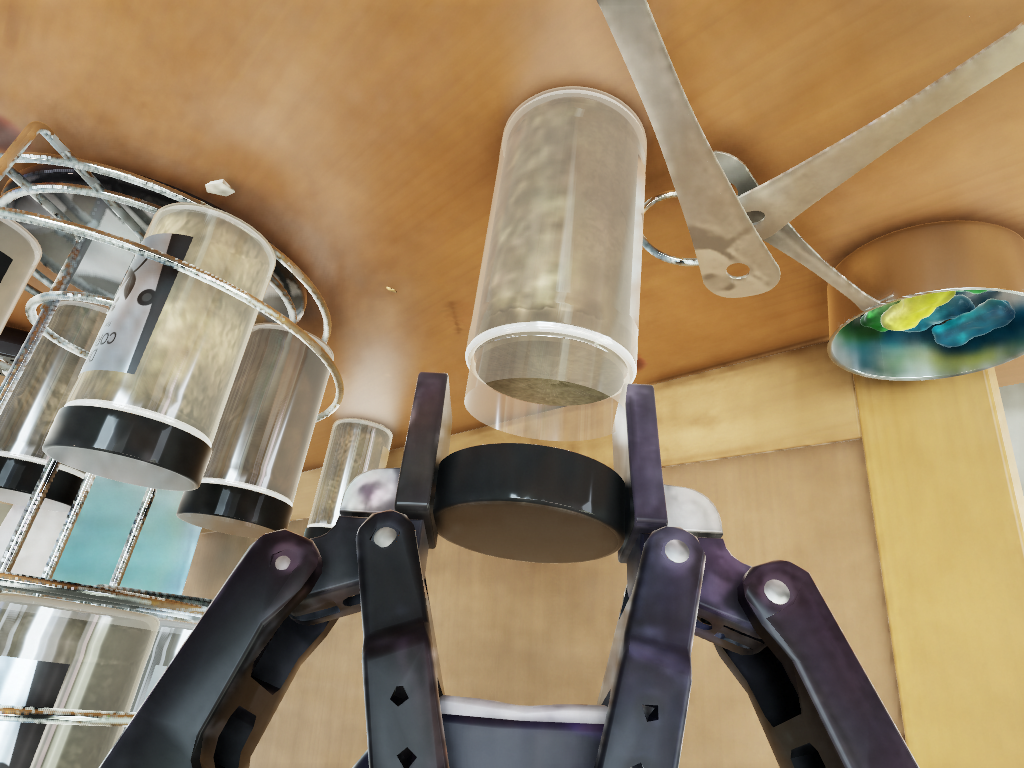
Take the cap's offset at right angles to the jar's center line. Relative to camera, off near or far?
Far
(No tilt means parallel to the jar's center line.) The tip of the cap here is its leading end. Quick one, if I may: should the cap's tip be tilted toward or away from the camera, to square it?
Toward
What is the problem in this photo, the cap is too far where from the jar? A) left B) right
A
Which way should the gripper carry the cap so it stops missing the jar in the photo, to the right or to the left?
It should carry it to the right.
